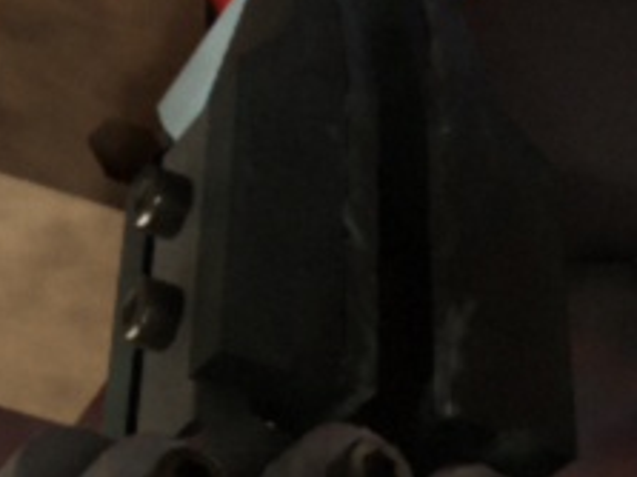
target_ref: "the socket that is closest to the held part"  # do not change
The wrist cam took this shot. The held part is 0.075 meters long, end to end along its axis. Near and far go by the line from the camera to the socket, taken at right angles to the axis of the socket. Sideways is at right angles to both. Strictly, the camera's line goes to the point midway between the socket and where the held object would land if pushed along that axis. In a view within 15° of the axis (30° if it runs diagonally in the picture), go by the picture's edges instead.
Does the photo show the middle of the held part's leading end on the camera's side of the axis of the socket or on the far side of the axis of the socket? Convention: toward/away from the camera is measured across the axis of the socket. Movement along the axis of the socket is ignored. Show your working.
Leading end at [176, 147], socket at [129, 153]
Gap along the axis ≈ 0.1 mm
Pushed straight in, it lands at [175, 147]
Its miss has a component of 30.5 px away from the camera
Scale that way ≈ 6.48 px/mm
Offset = 30.5 / 6.48 = 4.7 mm
So: Far side
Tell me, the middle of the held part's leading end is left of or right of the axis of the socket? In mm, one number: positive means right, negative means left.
3.7
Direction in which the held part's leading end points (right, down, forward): [-0.46, 0.68, 0.57]
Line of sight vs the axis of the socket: 48°
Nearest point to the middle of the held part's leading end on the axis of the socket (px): [130, 152]
